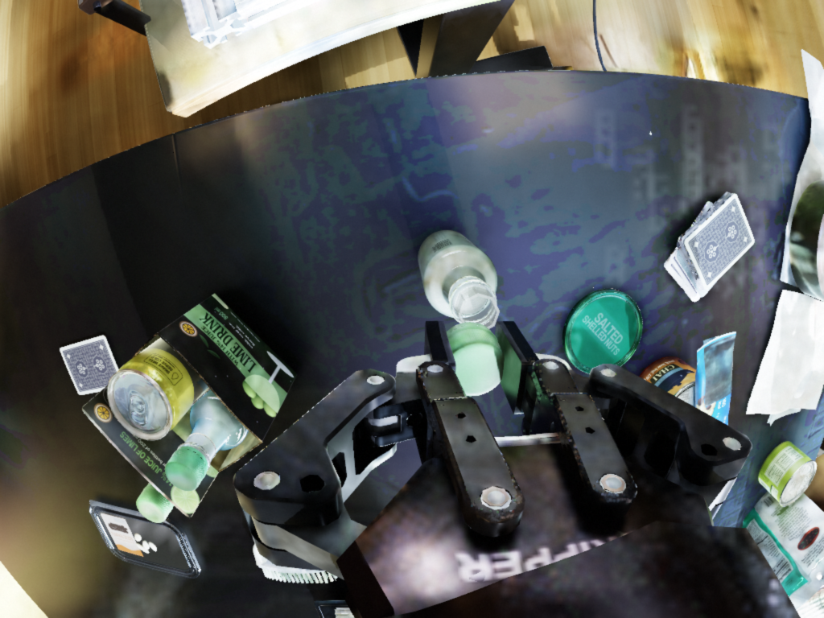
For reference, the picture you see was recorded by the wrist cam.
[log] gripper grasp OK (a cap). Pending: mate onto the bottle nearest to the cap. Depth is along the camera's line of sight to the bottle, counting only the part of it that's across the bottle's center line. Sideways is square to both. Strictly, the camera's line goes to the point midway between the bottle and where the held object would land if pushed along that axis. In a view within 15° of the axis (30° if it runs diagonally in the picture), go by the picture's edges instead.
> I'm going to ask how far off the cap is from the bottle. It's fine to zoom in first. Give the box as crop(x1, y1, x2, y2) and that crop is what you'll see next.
crop(380, 270, 520, 410)
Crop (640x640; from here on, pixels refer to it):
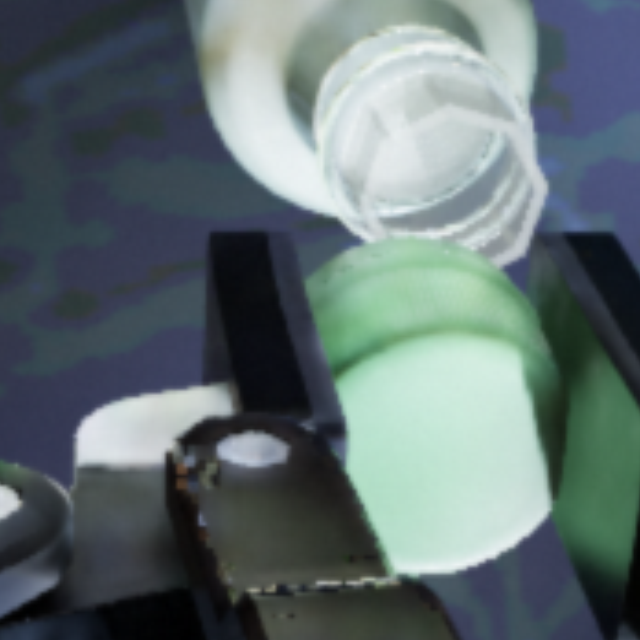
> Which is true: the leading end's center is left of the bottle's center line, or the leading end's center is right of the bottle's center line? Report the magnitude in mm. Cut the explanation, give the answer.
11.6 mm left
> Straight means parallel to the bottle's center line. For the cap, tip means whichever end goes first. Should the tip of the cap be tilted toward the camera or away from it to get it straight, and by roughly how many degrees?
Away from the camera, 4°
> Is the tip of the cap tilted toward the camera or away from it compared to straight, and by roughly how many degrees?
Toward the camera, 4°
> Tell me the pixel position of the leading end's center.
(402, 358)
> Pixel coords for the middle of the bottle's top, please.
(454, 197)
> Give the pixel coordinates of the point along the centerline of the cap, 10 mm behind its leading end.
(419, 409)
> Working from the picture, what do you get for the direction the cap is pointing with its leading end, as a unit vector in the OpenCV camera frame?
[-0.04, -0.37, 0.93]
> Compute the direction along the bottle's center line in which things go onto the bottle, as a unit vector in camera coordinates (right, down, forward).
[-0.02, -0.29, 0.96]
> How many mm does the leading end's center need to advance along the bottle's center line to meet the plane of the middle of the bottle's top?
30.1 mm
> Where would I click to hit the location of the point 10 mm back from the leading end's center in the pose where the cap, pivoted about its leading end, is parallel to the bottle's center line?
(418, 401)
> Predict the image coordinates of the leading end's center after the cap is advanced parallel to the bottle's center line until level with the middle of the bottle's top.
(360, 252)
